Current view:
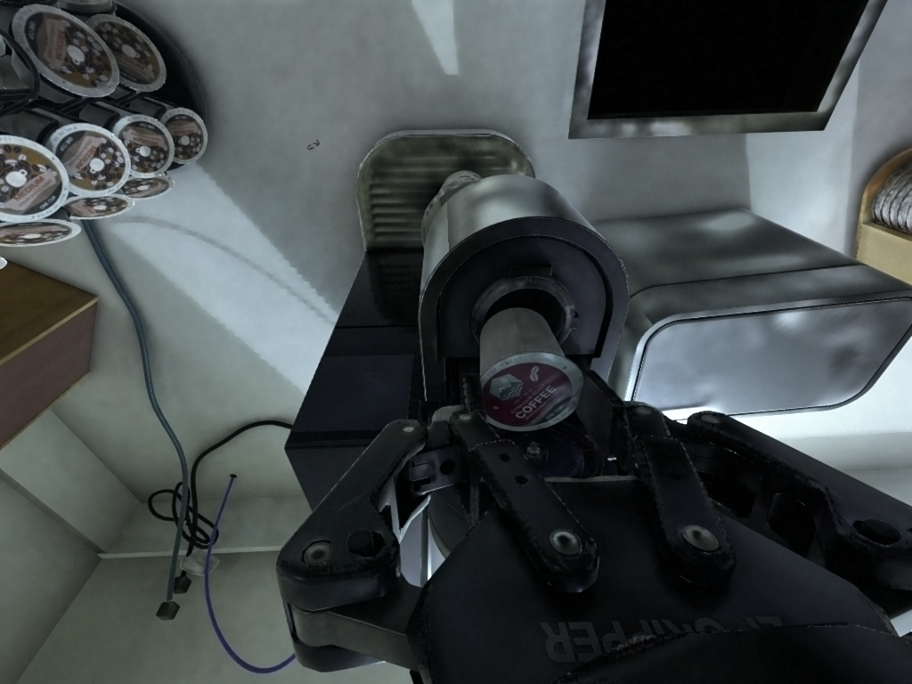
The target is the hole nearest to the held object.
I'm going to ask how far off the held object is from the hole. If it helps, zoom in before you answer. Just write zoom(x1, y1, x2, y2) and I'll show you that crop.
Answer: zoom(390, 270, 580, 460)
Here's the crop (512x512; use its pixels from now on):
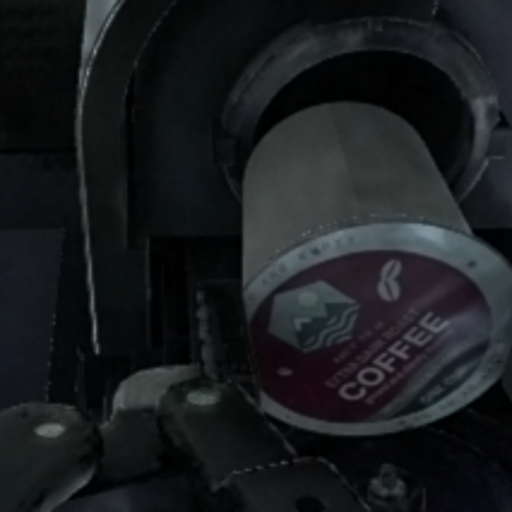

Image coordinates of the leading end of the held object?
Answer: x=335, y=178

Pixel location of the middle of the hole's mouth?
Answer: x=362, y=149

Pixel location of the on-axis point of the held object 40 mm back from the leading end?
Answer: x=369, y=318

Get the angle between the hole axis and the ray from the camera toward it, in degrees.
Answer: 36°

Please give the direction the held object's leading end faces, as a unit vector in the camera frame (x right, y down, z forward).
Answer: [-0.02, -0.61, 0.79]

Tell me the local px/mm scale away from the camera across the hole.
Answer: 3.9

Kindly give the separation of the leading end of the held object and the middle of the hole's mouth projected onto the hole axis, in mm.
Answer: 7.6 mm

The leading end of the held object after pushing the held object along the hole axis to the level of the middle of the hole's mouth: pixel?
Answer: x=329, y=157

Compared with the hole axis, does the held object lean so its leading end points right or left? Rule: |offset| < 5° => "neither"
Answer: neither

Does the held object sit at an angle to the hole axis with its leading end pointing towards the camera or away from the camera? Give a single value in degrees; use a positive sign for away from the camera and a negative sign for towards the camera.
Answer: -1
